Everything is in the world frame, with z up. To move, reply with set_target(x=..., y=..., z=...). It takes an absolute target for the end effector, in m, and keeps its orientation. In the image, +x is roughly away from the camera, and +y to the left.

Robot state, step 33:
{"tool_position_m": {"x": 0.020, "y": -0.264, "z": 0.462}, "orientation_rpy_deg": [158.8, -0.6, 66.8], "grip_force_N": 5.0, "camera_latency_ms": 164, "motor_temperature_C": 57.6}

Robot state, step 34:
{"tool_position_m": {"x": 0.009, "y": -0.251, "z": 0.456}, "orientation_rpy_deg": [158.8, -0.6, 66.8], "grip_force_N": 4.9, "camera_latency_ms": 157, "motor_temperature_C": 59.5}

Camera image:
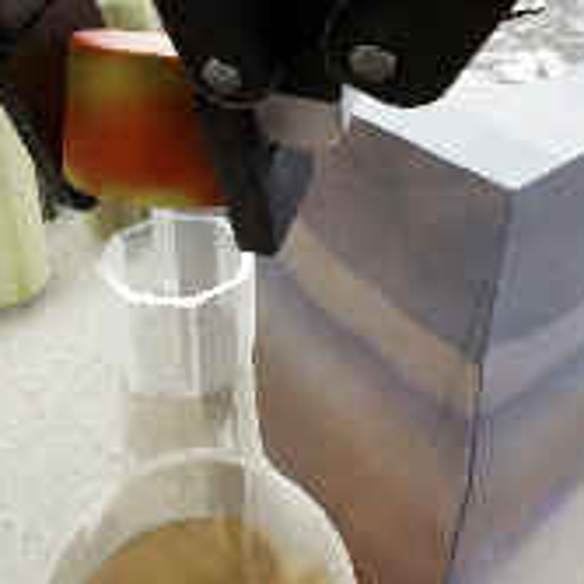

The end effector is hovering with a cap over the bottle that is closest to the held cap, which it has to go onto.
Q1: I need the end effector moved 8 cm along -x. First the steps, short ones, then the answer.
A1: Now at {"x": 0.009, "y": -0.251, "z": 0.456}
Move by {"x": -0.080, "y": 0.000, "z": 0.000}
x: 0.009 - 0.080 = -0.071
y: -0.251 + 0.000 = -0.251
z: 0.456 + 0.000 = 0.456
=> set_target(x=-0.071, y=-0.251, z=0.456)

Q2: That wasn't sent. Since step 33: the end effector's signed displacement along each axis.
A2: {"x": -0.011, "y": 0.013, "z": -0.006}

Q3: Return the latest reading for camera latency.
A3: 157 ms

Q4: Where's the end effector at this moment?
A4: {"x": 0.009, "y": -0.251, "z": 0.456}
